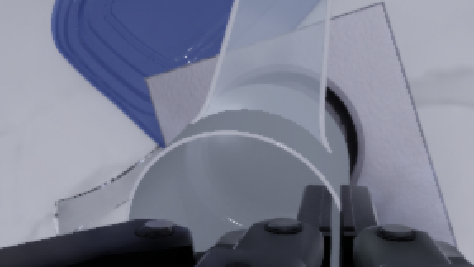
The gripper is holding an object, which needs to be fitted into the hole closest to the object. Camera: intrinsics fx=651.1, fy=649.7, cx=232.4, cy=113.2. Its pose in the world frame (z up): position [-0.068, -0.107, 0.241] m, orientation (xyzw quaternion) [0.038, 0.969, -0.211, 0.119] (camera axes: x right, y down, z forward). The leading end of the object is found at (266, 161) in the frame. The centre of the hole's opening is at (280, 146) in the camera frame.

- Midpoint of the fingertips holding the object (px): (335, 233)
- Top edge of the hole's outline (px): (281, 71)
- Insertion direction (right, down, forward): [0.20, -0.06, 0.98]

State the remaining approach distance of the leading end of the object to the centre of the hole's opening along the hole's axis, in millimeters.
Can't tell exactly from nearly end-on: roughly 18 to 39 mm. A look from the side would help.
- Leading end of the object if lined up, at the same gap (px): (270, 155)
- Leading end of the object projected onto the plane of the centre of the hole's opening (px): (277, 151)

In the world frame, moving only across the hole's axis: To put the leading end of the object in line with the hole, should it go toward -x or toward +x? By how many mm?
-x, 1.3 mm

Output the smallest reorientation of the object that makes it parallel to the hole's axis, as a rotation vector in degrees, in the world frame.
[12, -1, 1]

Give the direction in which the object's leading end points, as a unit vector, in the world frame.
[-0.02, -0.64, -0.77]

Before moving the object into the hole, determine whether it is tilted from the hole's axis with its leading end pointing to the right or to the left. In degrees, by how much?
0°

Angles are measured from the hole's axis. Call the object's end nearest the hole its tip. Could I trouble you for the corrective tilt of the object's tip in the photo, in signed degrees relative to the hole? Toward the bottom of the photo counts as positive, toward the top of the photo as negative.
+12°

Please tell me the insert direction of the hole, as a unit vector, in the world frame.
[0.01, -0.46, -0.89]

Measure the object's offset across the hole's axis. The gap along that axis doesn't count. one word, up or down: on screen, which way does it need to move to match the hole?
up

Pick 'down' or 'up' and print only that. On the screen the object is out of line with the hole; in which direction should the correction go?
up
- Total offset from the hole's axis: 2.0 mm
